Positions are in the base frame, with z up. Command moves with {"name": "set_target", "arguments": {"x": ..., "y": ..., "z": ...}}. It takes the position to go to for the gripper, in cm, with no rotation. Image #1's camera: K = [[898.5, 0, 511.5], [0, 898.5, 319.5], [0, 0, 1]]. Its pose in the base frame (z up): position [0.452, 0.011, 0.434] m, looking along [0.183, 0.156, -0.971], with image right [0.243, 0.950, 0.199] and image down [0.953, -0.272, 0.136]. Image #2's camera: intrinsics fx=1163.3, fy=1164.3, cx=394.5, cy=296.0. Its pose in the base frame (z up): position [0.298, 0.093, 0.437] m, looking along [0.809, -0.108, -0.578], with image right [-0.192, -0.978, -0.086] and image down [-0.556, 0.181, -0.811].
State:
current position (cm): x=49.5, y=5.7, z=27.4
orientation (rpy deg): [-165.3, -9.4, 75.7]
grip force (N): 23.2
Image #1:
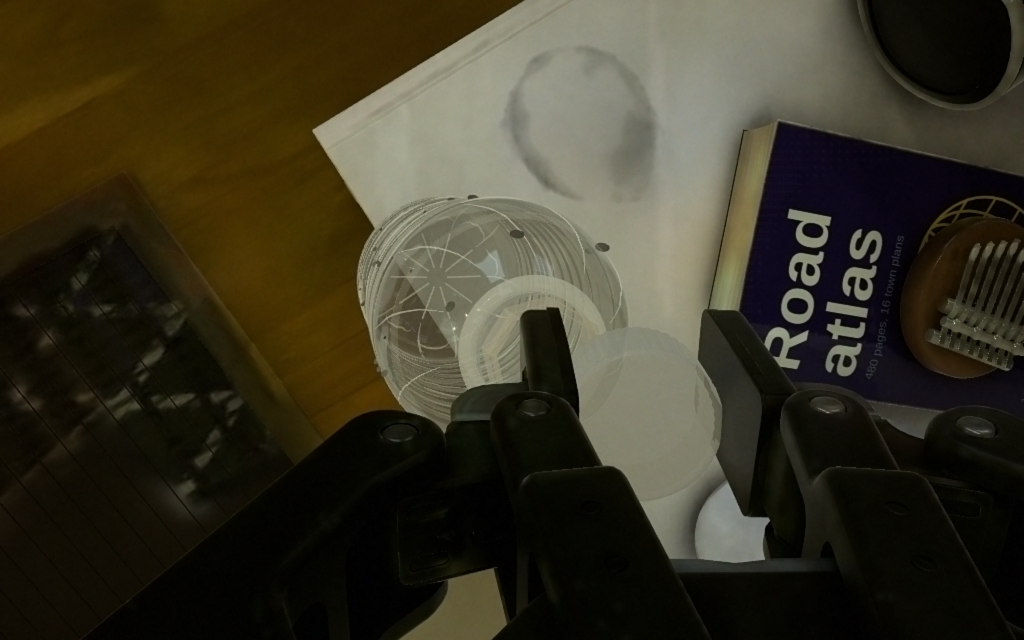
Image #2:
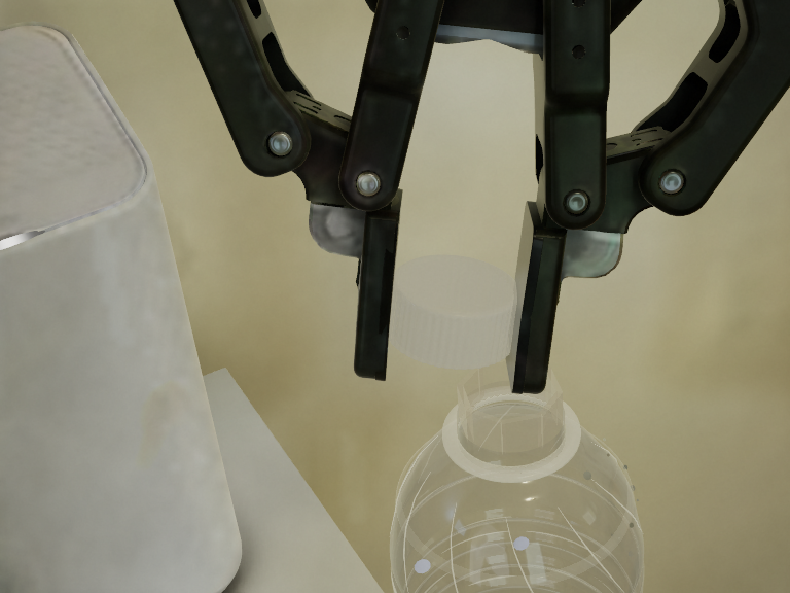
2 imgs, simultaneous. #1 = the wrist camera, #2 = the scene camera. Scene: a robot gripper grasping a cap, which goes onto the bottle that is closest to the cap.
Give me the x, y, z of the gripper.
x=49.5, y=5.7, z=27.4
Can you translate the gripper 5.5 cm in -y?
{"name": "set_target", "arguments": {"x": 49.5, "y": 0.2, "z": 27.4}}
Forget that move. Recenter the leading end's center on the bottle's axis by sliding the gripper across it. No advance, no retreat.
{"name": "set_target", "arguments": {"x": 48.6, "y": 4.6, "z": 27.4}}
